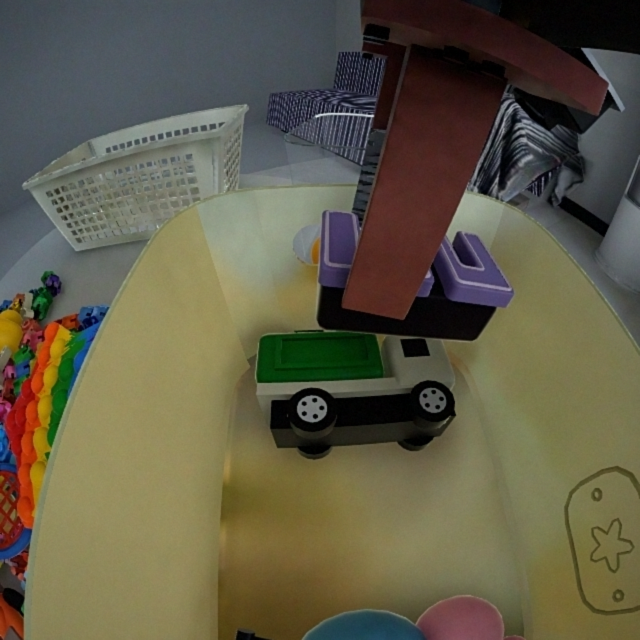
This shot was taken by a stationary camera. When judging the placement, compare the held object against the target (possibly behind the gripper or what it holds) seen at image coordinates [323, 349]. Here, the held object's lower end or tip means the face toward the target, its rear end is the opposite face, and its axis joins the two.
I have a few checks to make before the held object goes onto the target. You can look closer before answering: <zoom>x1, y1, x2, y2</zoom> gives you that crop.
<zoom>190, 100, 540, 450</zoom>
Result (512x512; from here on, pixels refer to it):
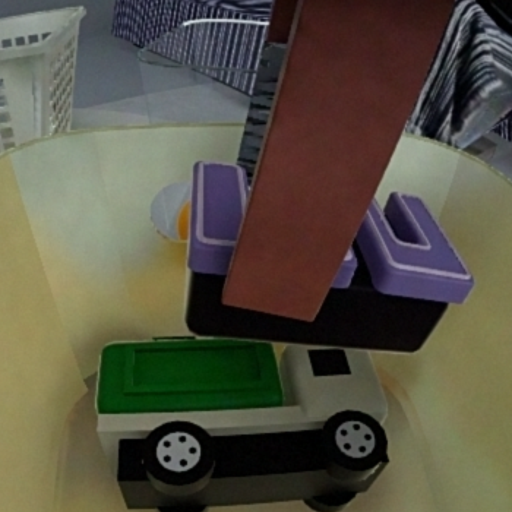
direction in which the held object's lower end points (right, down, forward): [-0.10, 0.70, 0.71]
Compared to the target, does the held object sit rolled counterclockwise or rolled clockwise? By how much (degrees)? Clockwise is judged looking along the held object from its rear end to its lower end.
clockwise, 3.9°
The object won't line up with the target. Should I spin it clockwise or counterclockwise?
Spin it 3.9° counterclockwise.
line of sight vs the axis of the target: 38.0°
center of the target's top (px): (195, 364)
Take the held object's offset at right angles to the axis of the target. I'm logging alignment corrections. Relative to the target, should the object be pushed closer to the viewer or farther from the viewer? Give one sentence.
It should be pushed closer to the viewer.
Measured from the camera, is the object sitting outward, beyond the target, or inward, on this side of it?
Outward
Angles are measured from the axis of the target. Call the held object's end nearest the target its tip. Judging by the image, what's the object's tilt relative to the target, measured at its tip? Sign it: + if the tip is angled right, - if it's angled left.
-6.1°
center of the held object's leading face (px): (300, 301)
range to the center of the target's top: 14.5 cm
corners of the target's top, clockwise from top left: (125, 342), (262, 337), (271, 387), (122, 393)
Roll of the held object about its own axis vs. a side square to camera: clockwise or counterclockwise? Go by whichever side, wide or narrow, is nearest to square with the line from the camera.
counterclockwise
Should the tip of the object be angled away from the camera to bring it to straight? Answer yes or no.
yes
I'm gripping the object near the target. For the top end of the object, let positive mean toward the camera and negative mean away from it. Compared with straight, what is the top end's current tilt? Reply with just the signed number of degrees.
-2.4
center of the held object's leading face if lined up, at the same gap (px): (195, 304)
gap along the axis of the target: 26 mm
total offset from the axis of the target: 29 mm
